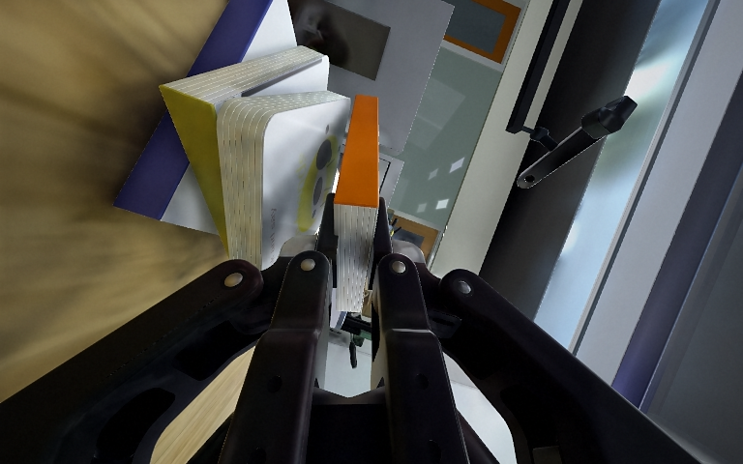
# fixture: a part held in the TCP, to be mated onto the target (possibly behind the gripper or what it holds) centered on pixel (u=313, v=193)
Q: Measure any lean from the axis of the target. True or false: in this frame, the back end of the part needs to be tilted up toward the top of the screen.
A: False
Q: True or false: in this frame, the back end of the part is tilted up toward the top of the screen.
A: True
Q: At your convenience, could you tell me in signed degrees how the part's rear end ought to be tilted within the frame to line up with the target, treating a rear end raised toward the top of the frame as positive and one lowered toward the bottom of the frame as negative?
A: -14°
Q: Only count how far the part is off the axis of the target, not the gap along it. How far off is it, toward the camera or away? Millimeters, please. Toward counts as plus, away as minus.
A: -11.9 mm
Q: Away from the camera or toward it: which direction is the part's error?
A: Away from the camera.
